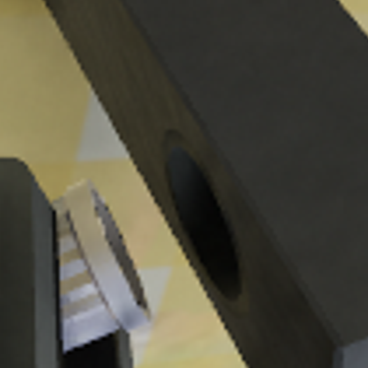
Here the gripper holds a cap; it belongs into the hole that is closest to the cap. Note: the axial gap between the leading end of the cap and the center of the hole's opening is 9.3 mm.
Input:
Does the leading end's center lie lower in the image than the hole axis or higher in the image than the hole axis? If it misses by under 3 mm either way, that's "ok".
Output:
ok
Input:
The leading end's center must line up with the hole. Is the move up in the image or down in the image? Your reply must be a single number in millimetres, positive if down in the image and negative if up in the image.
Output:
0.6
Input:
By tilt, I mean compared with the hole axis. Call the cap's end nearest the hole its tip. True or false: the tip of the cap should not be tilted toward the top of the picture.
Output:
True
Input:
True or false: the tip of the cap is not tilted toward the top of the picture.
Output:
False
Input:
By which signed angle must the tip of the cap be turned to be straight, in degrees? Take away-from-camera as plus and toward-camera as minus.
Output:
+15°
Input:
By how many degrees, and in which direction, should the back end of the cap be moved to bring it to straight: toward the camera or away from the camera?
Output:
15°, toward the camera
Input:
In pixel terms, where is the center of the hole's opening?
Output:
[203, 223]
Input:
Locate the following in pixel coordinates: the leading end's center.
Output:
[120, 249]
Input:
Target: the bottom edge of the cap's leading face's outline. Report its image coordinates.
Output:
[151, 321]
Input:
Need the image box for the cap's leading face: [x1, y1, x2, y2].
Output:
[87, 178, 152, 322]
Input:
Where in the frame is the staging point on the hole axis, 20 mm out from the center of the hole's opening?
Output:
[31, 289]
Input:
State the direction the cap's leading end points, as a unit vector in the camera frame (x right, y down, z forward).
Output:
[0.90, -0.41, -0.14]
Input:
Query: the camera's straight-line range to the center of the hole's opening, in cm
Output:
11.6 cm
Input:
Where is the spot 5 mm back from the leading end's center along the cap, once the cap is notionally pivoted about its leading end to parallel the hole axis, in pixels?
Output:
[77, 266]
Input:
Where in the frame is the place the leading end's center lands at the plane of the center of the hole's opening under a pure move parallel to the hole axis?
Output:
[198, 220]
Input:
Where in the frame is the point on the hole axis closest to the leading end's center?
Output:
[124, 254]
